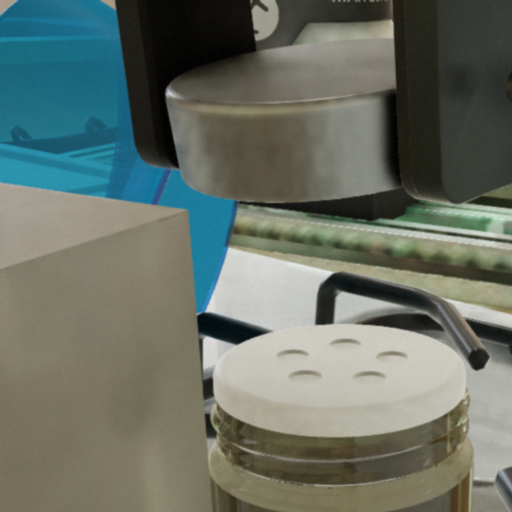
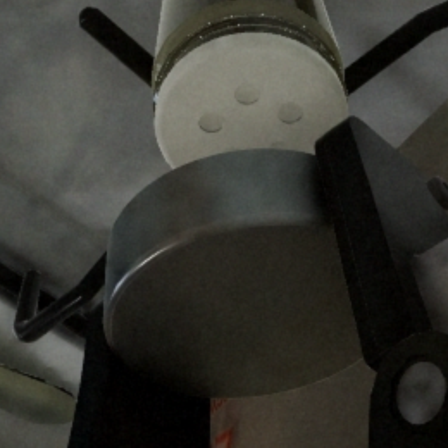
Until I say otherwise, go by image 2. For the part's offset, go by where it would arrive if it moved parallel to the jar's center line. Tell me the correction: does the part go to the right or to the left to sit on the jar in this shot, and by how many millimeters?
To the right, 2.4 millimeters

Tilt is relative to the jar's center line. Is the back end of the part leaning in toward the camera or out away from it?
away

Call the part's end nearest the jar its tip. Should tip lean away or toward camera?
away

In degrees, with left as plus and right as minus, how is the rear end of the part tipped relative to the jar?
-4°

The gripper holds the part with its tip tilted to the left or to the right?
The tip is tilted to the left.
